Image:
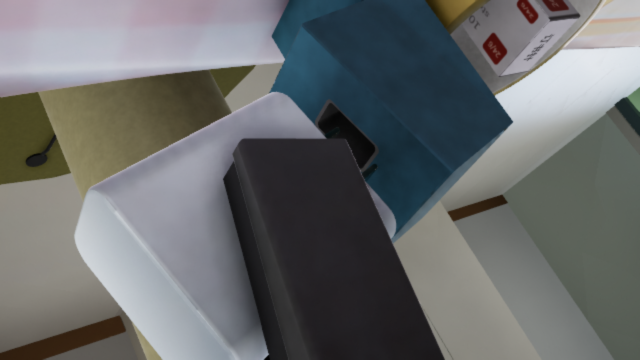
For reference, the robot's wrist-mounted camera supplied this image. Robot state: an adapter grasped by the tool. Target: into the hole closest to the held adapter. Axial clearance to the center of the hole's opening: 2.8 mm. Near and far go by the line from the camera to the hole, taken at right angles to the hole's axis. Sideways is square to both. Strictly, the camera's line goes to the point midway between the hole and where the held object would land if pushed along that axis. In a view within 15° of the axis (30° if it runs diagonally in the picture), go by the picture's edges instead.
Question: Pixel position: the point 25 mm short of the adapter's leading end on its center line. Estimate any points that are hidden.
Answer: (288, 197)
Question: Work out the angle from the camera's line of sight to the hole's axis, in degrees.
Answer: 44°
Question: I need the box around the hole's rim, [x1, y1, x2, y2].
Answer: [316, 101, 377, 170]
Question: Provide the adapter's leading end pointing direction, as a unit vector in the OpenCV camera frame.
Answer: [0.62, -0.43, 0.66]
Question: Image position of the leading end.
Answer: (353, 153)
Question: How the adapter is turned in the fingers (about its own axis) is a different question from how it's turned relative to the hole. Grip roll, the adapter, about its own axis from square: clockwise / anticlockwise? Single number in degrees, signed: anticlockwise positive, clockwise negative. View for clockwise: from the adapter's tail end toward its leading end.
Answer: 3
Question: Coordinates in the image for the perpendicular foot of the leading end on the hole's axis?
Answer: (339, 140)
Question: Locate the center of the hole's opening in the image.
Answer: (345, 136)
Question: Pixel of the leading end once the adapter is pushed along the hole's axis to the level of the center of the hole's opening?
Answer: (360, 148)
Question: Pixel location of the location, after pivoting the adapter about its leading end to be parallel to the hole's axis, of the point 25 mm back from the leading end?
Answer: (287, 195)
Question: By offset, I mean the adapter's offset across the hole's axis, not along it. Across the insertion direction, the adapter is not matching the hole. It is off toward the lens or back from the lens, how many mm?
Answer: Toward the lens, 1.9 mm.
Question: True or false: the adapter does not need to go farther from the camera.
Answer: False
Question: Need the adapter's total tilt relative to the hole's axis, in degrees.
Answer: 1°
